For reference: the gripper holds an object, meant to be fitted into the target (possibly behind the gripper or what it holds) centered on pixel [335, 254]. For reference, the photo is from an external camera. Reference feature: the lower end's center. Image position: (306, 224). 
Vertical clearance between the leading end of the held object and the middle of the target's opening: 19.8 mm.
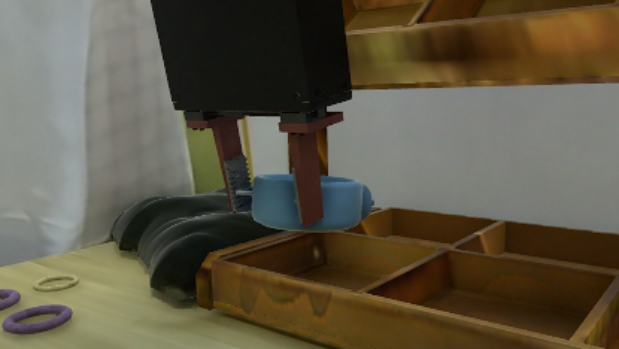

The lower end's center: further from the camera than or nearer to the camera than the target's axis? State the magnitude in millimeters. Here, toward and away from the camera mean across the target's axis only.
Hard to tell from this view: probably between 14.0 mm further and 32.0 mm further. A closer look or another angle would help.

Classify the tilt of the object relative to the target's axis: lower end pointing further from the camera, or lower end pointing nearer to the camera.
Nearer

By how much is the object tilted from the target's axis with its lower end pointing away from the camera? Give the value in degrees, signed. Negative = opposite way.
-3.8

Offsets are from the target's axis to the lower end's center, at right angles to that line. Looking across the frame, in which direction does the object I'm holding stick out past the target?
To the left.

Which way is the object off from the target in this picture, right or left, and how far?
Left, 22.9 mm

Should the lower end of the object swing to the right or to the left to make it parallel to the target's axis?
Right
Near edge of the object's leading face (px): (305, 232)
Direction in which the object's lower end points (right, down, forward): [-0.06, 1.00, 0.08]
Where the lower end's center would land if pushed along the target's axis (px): (306, 248)
